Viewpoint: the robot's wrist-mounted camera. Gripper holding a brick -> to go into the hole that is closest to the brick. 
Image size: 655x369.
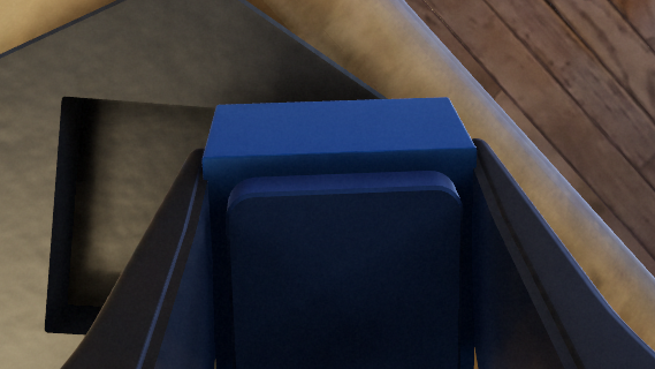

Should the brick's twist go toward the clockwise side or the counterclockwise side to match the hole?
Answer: clockwise
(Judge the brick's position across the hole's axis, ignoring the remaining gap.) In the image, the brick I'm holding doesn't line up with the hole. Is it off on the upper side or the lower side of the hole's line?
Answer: upper
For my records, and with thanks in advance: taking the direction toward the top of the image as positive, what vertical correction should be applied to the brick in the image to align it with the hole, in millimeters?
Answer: -4 mm
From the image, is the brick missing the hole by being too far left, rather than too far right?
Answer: No
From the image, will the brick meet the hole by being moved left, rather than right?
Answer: Yes
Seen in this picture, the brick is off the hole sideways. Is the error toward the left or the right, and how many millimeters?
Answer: Toward the right, 25 mm
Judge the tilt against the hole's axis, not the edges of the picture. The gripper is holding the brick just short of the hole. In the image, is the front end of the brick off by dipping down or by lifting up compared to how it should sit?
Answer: up
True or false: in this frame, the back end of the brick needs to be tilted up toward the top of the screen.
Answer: True
